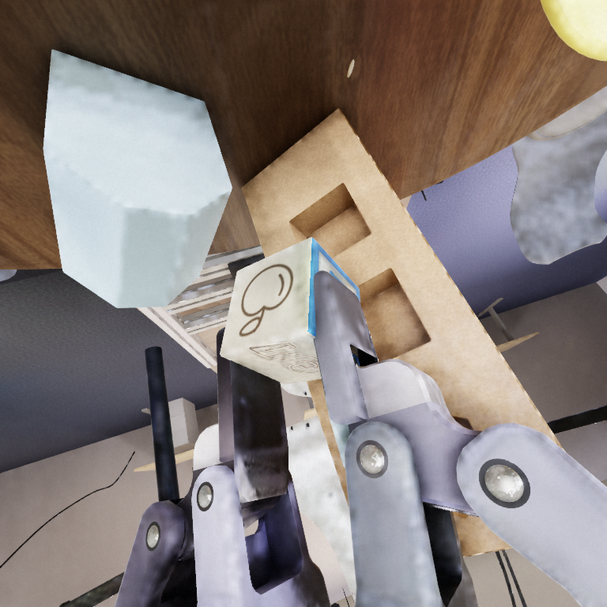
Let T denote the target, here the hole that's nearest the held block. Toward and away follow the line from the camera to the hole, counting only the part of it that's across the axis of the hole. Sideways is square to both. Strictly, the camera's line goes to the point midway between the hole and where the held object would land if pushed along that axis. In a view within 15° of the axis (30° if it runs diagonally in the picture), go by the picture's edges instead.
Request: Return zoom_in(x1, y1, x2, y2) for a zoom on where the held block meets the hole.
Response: zoom_in(250, 230, 500, 480)
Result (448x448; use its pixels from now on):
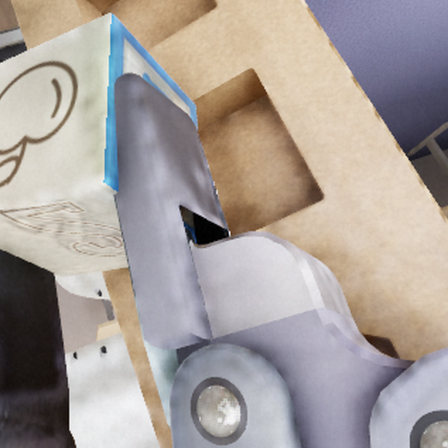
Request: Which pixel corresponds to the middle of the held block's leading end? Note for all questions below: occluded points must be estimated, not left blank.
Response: (130, 191)
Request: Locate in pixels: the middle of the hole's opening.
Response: (217, 164)
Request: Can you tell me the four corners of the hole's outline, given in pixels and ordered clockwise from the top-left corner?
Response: (130, 136), (252, 66), (326, 198), (182, 264)
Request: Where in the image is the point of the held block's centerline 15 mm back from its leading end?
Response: (84, 158)
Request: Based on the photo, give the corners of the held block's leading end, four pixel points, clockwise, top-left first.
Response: (73, 144), (197, 104), (207, 255), (62, 279)
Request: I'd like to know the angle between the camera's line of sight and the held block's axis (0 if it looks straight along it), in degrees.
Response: 40.3
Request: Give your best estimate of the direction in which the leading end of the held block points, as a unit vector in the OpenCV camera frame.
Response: [0.57, 0.46, 0.68]
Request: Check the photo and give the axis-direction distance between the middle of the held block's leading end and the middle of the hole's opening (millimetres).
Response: 17
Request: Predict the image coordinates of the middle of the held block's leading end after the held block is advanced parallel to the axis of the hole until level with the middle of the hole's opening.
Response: (165, 203)
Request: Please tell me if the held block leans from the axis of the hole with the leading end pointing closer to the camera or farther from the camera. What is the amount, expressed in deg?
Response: 12.8° closer
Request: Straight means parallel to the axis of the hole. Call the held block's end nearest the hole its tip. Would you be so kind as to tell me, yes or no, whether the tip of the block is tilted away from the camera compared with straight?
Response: No
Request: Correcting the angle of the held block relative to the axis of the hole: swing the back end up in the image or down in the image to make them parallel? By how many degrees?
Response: 9.1° down
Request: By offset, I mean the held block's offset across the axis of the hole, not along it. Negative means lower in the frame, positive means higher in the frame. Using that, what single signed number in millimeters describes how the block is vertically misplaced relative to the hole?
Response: -12 mm
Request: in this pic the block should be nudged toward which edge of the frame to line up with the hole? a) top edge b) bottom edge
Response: a
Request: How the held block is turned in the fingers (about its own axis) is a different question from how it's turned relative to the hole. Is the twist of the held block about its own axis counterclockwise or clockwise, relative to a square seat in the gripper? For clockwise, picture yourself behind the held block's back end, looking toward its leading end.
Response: clockwise
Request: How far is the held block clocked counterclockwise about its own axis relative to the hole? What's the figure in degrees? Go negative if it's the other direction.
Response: -15.3
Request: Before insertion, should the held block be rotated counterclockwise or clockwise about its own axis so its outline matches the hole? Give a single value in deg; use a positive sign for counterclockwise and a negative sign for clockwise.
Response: +15.3
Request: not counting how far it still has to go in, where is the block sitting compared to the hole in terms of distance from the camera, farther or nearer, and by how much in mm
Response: farther, 7 mm
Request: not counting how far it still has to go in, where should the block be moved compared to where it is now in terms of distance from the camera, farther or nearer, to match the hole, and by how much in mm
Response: nearer, 7 mm
